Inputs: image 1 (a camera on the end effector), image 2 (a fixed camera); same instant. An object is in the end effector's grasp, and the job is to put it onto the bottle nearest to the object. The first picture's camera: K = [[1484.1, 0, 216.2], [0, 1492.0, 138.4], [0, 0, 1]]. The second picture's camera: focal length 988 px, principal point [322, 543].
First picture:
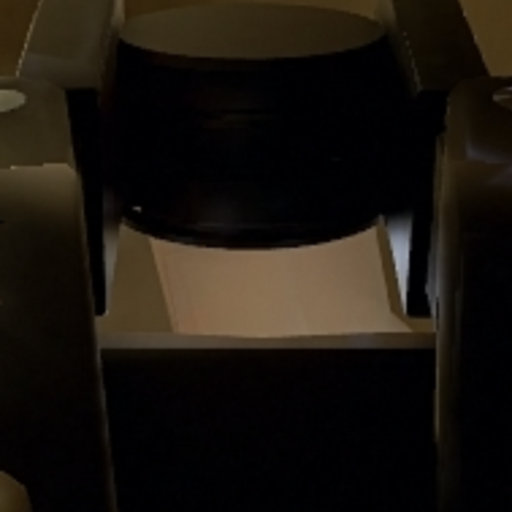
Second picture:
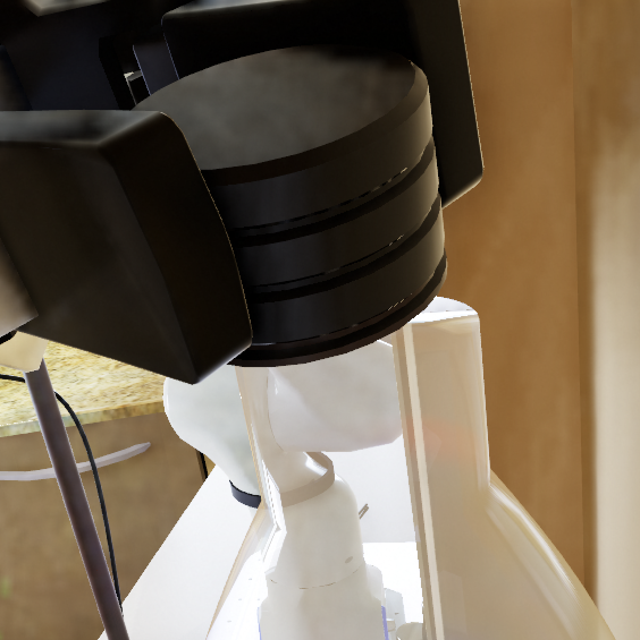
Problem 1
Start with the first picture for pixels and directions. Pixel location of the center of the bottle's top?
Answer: [257, 209]
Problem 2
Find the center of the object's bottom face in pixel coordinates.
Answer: [250, 203]
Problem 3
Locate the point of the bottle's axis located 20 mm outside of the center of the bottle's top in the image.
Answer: [222, 43]
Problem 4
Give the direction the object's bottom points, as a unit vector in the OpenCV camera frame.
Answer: [0.01, 0.96, 0.27]
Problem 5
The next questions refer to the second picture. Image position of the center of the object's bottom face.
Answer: [303, 285]
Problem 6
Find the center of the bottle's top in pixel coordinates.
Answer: [354, 333]
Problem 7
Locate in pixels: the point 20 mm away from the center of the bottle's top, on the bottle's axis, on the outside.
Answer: [325, 122]
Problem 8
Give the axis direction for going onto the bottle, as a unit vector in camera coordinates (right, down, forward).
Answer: [0.15, 0.86, 0.49]
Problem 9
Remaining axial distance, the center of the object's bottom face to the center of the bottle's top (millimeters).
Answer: 4.2 mm
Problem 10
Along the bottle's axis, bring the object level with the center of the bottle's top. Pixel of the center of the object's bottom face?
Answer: [309, 325]
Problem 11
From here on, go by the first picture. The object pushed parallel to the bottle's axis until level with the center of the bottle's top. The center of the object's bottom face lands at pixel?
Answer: [257, 237]
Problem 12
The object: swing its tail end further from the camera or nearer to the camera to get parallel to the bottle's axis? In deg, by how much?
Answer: Nearer, 7°
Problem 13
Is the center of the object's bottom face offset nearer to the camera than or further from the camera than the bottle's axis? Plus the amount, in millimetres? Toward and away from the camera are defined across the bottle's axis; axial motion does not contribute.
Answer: Nearer, 6.7 mm
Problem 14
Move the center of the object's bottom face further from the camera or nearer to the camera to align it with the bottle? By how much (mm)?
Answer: Further, 6.7 mm
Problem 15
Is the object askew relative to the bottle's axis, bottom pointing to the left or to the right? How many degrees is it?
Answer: Left, 12°
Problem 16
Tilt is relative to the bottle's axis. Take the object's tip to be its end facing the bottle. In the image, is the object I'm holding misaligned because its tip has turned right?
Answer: No
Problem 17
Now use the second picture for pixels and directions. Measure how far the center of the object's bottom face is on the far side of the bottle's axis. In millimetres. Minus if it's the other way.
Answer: 5.1
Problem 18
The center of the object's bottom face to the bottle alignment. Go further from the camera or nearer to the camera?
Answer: Nearer
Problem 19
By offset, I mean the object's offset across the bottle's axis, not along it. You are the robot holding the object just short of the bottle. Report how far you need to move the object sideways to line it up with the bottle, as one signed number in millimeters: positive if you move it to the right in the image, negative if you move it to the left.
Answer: +4.4 mm
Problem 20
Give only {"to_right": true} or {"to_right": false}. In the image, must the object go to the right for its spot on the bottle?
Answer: {"to_right": true}
